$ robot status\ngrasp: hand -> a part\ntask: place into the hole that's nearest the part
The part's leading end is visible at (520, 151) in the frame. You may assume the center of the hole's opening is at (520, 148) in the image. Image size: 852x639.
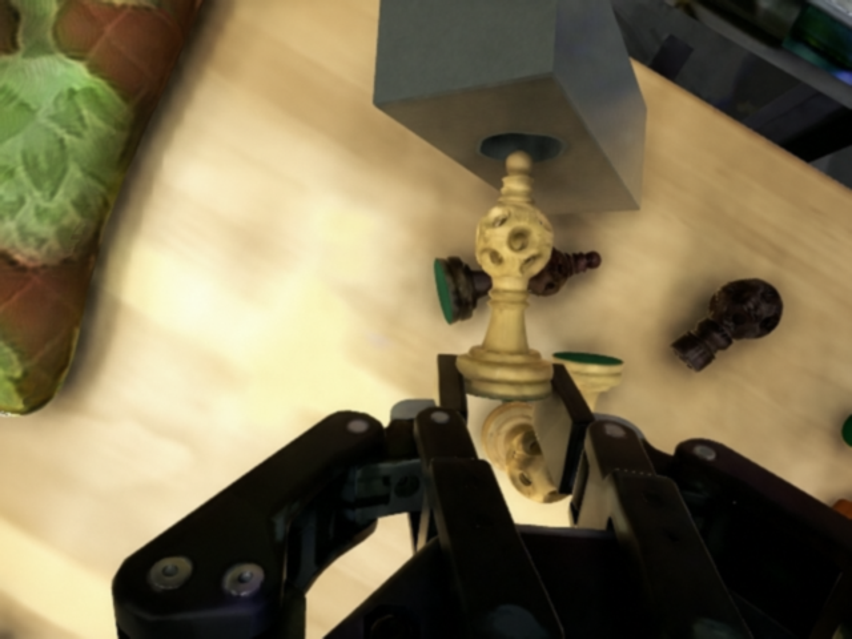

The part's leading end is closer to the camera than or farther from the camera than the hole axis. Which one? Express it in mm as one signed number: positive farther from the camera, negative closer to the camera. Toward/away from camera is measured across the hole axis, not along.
0.0

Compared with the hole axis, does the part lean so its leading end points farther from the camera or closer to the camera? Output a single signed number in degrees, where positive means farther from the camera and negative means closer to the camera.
-5.1

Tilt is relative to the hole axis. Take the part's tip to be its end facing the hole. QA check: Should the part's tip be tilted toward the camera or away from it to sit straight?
The tip should be tilted 5.1° away from the camera.

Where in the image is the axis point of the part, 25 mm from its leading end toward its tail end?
(514, 240)

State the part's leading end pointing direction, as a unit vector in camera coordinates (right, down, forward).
[0.06, -1.00, -0.07]

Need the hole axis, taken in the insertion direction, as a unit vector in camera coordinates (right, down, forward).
[0.07, -1.00, 0.02]

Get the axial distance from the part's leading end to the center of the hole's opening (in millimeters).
0.8

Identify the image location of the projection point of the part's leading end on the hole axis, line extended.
(520, 151)

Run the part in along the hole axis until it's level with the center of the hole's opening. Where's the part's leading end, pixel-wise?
(520, 148)
